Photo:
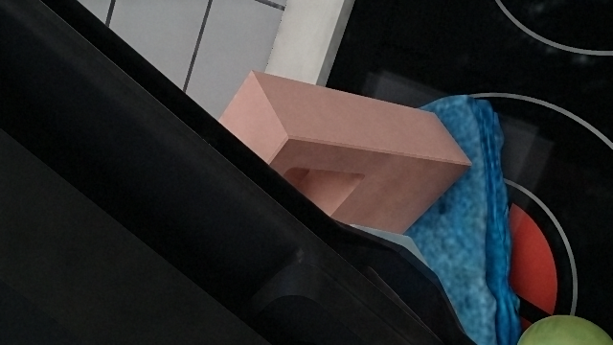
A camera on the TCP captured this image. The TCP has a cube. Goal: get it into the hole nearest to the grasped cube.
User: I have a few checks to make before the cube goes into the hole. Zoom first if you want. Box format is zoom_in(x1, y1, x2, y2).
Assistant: zoom_in(160, 65, 440, 345)
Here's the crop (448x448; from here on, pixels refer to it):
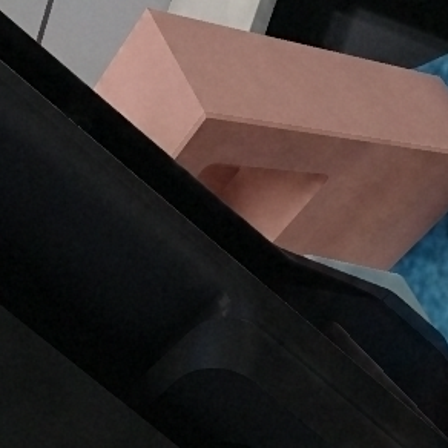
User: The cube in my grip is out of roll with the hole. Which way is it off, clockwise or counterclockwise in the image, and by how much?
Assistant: Clockwise, by 6°.
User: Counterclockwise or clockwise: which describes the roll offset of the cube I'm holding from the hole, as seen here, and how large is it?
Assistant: Clockwise, 6°.
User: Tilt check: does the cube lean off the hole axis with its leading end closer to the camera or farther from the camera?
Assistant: Farther
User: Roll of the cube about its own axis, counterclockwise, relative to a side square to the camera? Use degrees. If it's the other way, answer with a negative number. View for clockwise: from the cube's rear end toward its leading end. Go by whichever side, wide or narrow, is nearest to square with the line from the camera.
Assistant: 32
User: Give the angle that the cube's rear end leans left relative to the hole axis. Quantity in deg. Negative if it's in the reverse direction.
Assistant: 1
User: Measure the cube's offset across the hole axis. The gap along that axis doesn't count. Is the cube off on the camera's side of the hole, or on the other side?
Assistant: the other side
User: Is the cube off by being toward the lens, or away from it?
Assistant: Away from the lens, 9.2 mm.
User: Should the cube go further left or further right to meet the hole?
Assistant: left
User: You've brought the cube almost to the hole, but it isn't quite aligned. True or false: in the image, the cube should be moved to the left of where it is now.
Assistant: True
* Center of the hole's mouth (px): (225, 226)
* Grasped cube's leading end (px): (303, 310)
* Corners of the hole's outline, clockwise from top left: (208, 161), (332, 175), (238, 280), (116, 279)
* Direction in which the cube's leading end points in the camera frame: [-0.37, -0.71, 0.60]
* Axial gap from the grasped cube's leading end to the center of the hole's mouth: 14.3 mm
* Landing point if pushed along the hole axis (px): (264, 238)
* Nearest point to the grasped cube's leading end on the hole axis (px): (265, 302)
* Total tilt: 5°
